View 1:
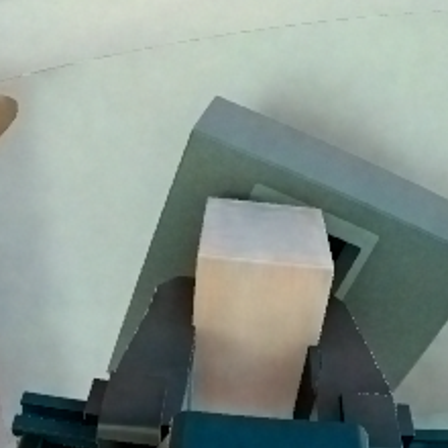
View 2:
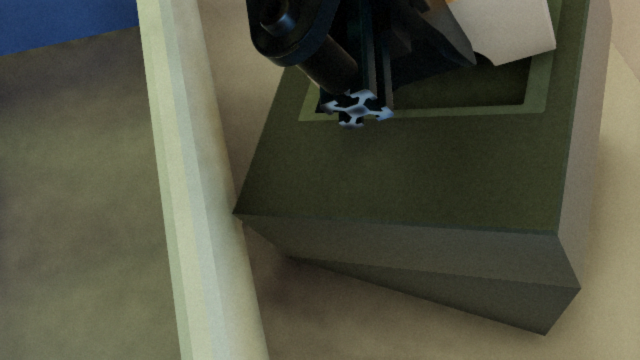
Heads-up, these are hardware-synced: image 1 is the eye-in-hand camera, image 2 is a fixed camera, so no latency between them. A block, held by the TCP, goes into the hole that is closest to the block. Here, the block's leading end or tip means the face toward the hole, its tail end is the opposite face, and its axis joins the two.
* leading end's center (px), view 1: x=251, y=300
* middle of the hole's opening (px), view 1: x=265, y=312
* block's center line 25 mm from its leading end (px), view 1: x=250, y=358
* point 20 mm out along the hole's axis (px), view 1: x=257, y=356
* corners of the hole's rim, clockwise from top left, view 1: x=257, y=203, x=362, y=248, x=271, y=398, x=184, y=364
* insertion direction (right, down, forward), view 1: [0.16, -0.49, 0.86]
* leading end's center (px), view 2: x=435, y=39
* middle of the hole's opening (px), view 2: x=420, y=64
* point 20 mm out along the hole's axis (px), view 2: x=393, y=17
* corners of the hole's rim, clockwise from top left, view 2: x=340, y=33, x=540, y=8, x=523, y=104, x=314, y=113
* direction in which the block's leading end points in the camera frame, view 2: [0.46, 0.37, 0.81]
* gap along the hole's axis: 3 mm
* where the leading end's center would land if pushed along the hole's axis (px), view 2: x=439, y=46
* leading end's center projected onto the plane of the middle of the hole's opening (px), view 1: x=253, y=293
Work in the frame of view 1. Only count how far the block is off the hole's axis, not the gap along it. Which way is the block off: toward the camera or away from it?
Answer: Toward the camera, 6 mm.
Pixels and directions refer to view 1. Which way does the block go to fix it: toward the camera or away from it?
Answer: Away from the camera, 6 mm.
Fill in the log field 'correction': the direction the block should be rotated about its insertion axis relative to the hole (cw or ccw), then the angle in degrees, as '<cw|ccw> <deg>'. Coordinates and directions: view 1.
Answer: cw 16
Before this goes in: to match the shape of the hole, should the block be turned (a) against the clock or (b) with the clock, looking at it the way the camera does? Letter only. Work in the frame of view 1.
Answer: b
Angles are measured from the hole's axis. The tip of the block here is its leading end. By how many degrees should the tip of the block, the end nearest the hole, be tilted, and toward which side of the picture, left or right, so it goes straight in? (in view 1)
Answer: 7° to the right
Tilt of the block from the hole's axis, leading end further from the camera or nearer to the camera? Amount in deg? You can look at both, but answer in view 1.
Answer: further, 1°
